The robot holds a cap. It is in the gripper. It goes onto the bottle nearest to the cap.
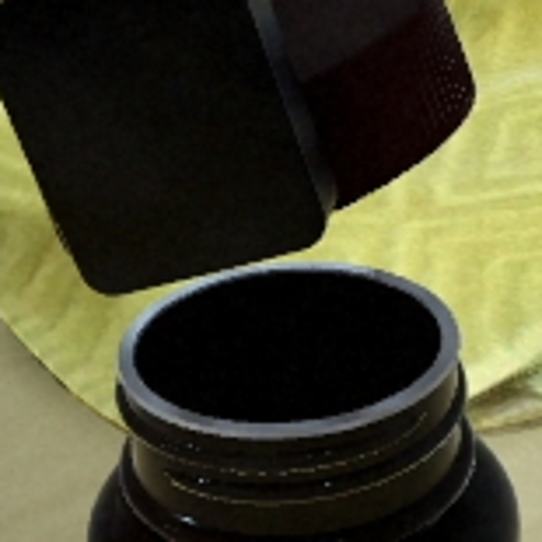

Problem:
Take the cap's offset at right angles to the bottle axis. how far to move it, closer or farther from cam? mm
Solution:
farther, 3.6 mm
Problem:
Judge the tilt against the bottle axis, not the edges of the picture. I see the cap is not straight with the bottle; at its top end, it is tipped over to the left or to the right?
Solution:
It is tipped to the left.
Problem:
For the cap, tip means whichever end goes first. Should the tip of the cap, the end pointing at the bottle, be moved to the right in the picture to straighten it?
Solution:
No
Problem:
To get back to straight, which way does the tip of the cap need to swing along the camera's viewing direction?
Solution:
Away from the camera
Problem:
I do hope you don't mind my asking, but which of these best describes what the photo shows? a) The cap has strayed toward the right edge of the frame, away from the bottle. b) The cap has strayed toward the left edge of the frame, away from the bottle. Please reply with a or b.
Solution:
b
